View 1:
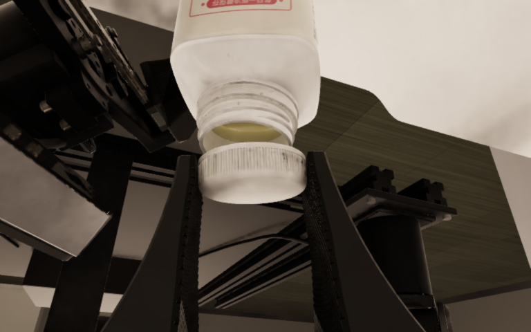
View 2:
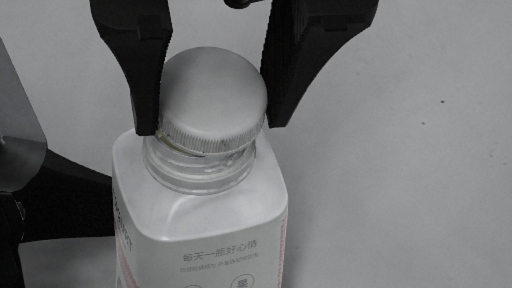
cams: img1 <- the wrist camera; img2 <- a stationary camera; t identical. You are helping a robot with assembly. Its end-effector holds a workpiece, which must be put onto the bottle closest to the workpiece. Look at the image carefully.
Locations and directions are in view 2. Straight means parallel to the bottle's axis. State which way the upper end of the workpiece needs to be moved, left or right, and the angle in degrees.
Left, 6 degrees

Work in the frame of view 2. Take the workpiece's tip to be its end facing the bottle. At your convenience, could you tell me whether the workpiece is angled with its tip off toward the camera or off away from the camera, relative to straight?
Away

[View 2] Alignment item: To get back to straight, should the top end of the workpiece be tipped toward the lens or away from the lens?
The top end should be tipped 9° away from the lens.

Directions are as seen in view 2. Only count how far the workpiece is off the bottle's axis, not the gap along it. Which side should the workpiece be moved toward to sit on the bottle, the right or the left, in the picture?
left

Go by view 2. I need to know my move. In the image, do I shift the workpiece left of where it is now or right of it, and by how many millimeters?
Left of it, 2.8 mm

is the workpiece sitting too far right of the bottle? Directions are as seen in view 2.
yes
